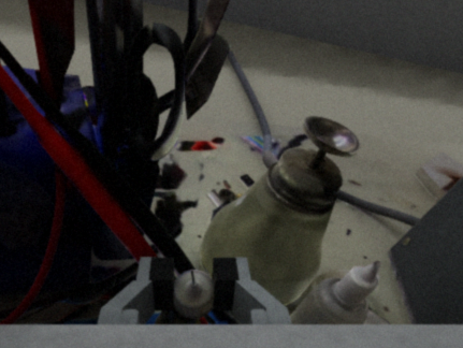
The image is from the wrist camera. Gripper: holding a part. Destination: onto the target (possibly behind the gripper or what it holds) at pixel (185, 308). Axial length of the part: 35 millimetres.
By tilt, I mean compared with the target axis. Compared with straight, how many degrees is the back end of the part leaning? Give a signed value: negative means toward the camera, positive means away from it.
-24°
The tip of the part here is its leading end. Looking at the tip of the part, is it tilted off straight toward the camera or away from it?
Away
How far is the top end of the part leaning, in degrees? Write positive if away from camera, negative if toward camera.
-24°
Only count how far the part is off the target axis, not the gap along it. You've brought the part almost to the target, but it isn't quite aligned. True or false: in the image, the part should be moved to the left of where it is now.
True
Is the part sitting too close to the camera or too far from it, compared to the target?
Too far
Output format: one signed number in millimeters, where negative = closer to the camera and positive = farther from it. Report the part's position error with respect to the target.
3.9
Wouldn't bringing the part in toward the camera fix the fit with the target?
Yes
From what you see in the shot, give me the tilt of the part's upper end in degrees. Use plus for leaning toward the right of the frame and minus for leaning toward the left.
-7°
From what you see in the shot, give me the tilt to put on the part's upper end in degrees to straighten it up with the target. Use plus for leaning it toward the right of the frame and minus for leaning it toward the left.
7°
